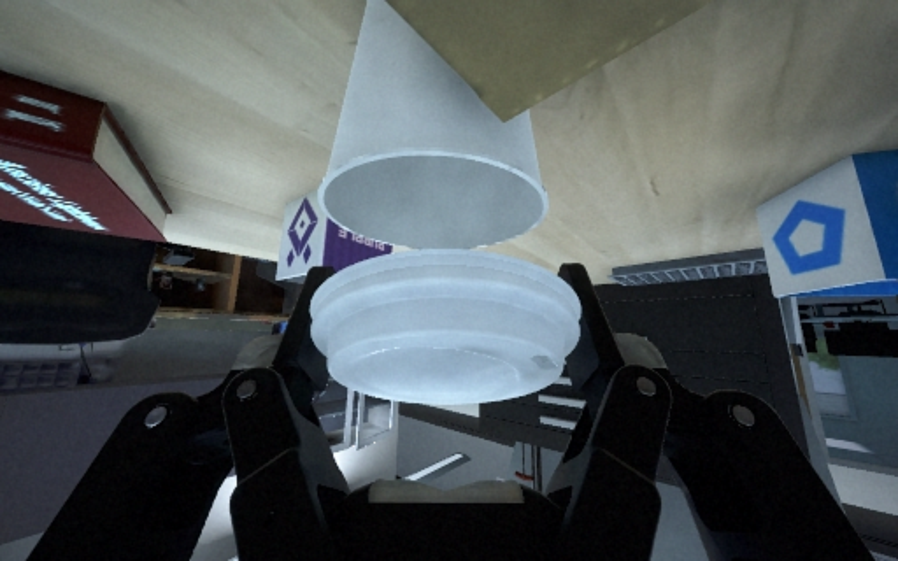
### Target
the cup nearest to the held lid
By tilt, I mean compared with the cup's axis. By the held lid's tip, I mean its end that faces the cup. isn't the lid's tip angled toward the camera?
no

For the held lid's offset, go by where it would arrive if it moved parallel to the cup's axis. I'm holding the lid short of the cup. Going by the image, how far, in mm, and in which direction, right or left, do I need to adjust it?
5 mm, left
